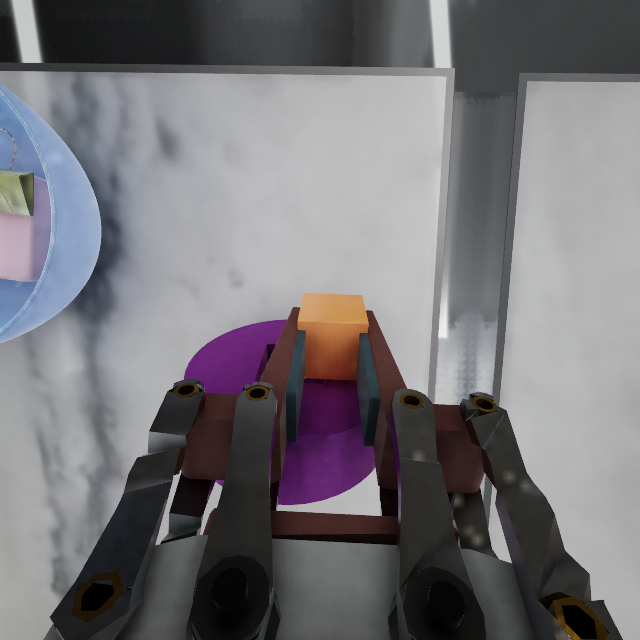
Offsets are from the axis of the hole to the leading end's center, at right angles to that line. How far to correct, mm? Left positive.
17.2 mm

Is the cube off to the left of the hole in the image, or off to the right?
It's off to the right.

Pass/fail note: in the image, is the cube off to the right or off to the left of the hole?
Off to the right

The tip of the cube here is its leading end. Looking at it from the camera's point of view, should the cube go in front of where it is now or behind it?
behind

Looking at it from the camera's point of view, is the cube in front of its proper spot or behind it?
front
